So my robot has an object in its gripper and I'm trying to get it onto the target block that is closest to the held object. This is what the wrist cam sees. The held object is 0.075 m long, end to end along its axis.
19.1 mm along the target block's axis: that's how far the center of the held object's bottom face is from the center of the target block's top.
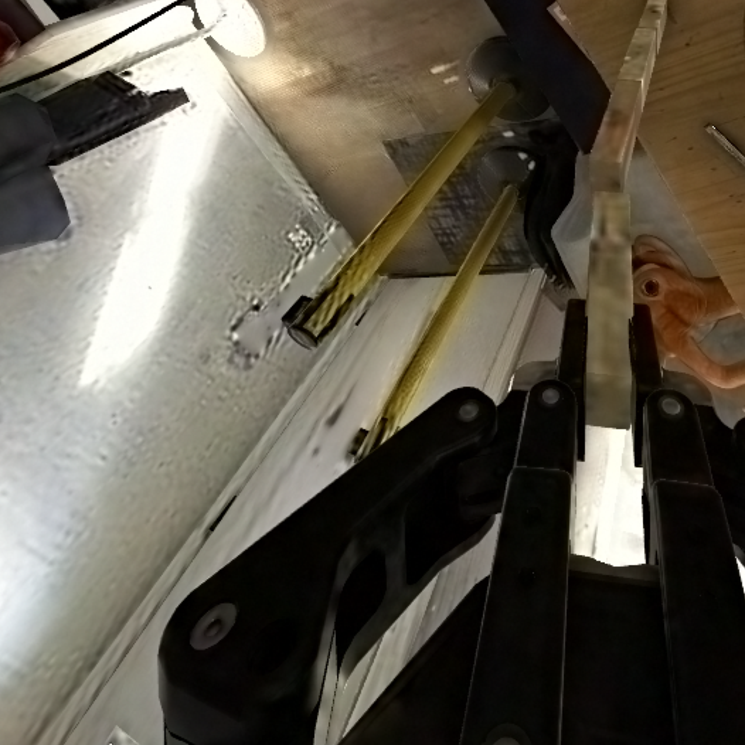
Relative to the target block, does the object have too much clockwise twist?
Yes.
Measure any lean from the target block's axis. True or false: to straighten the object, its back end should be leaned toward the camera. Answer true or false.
false
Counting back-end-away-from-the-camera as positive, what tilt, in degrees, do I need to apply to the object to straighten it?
5.9 degrees
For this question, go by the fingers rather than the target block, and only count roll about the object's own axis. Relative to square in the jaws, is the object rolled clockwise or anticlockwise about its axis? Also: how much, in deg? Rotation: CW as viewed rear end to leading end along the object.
1.5 degrees clockwise
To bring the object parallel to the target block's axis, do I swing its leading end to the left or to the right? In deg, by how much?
9.4 degrees right
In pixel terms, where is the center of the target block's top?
(604, 181)
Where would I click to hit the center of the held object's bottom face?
(609, 214)
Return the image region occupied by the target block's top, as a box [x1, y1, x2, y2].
[587, 157, 621, 203]
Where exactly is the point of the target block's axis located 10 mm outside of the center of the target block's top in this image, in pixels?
(600, 196)
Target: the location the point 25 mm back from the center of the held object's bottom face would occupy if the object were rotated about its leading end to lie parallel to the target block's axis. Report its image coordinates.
(597, 262)
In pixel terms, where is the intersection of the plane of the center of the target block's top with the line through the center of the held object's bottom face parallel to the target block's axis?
(617, 184)
